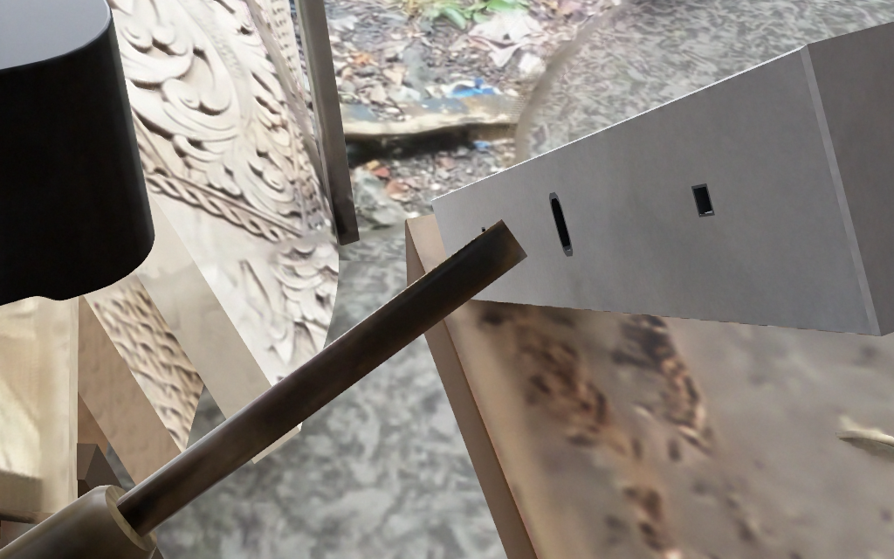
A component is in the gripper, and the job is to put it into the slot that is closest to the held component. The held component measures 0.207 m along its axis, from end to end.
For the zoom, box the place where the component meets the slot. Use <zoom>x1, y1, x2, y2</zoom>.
<zoom>350, 140, 640, 430</zoom>
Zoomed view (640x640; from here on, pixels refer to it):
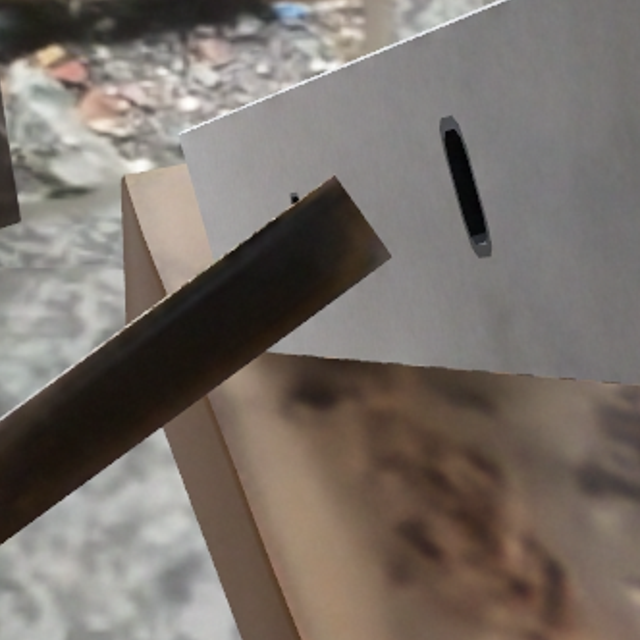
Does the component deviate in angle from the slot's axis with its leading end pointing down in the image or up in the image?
up
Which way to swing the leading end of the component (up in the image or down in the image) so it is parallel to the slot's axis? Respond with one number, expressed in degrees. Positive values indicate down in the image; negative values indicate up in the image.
20
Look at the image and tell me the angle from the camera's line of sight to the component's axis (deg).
83
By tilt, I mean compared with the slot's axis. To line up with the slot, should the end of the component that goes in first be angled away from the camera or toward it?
away
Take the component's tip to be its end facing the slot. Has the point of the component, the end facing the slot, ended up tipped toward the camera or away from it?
Toward the camera
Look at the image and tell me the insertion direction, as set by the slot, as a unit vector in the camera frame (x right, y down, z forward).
[0.94, -0.28, 0.20]
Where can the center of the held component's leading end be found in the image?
[363, 216]
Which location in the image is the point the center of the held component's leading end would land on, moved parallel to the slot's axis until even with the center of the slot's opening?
[465, 186]
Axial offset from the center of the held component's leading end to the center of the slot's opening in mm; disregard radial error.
9.8 mm
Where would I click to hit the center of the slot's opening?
[465, 187]
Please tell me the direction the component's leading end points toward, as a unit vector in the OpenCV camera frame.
[0.81, -0.59, 0.05]
